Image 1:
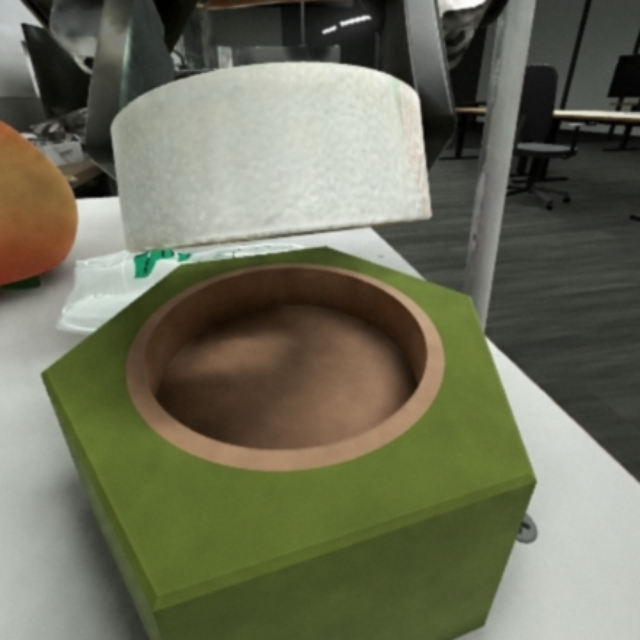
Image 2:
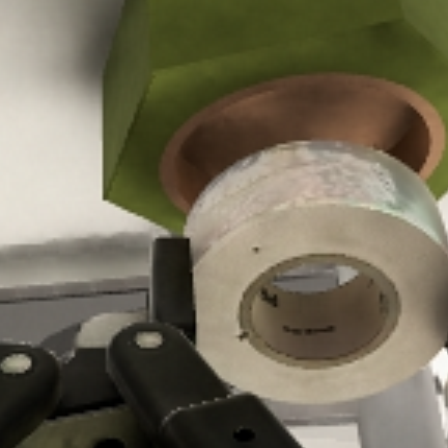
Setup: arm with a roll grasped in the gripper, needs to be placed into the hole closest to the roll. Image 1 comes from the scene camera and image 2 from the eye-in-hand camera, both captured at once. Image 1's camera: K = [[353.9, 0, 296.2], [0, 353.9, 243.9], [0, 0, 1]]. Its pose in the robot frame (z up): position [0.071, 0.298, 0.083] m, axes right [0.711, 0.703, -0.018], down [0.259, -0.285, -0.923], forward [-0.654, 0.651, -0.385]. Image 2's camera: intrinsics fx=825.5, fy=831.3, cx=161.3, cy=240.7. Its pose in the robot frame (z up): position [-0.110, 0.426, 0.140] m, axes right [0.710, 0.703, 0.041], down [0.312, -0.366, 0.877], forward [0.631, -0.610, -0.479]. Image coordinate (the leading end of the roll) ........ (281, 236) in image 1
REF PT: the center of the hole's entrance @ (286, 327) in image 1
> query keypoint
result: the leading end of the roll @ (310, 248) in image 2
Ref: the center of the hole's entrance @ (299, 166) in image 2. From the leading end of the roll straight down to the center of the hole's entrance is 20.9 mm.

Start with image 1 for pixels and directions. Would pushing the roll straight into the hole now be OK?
Not yet. Tilt the roll's back end 4° right and 22° toward the camera, pivoting on its leading end. Then slide it straight in.
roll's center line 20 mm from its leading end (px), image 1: (269, 132)
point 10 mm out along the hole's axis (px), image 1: (285, 286)
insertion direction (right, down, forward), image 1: [0.02, 0.92, 0.39]
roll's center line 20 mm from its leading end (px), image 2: (318, 314)
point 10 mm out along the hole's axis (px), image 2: (305, 204)
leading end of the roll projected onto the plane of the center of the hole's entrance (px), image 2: (298, 165)
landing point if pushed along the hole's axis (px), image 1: (284, 326)
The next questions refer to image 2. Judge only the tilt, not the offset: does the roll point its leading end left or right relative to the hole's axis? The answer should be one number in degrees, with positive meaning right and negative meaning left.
1
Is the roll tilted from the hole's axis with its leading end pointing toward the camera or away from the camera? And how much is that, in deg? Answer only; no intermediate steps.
away, 22°
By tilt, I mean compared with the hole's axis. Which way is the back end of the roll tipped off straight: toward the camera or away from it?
The back end is tipped toward the camera.
